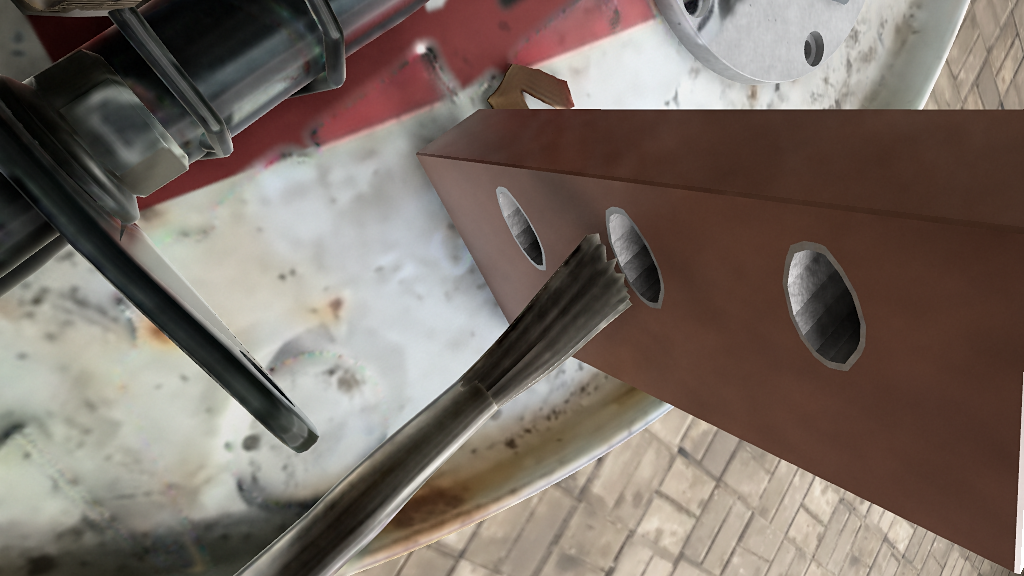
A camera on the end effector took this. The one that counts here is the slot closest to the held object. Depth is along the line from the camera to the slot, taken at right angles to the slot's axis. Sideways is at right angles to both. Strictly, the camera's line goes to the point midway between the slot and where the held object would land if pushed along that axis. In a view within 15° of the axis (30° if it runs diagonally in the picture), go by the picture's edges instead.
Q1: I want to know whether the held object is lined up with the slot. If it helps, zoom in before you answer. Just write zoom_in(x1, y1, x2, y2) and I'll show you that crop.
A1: zoom_in(360, 150, 730, 520)
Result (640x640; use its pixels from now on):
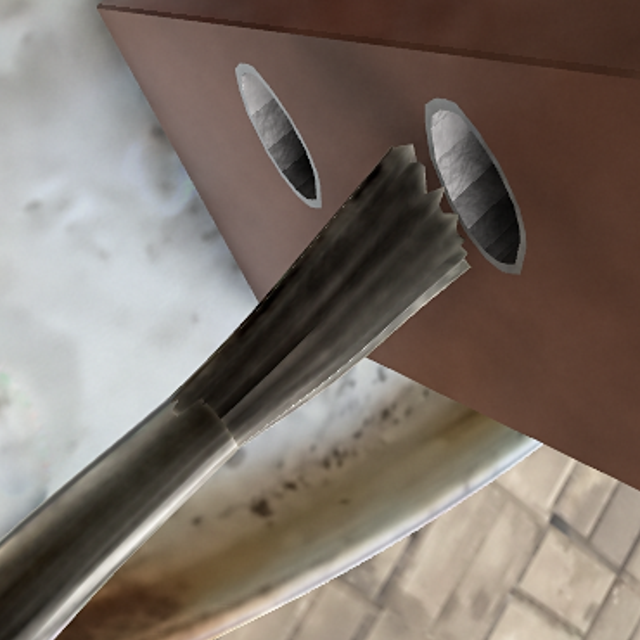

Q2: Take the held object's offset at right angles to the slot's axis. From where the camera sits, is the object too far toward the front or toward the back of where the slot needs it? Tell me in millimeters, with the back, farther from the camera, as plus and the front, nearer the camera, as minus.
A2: +3.7 mm

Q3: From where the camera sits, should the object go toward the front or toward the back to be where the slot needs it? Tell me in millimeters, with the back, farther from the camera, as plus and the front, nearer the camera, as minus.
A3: -3.7 mm
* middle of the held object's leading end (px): (438, 203)
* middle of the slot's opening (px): (477, 190)
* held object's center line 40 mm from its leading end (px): (122, 483)
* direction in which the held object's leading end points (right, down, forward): [0.72, -0.60, 0.34]
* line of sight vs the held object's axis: 61°
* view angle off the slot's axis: 60°
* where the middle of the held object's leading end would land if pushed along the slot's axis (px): (451, 191)
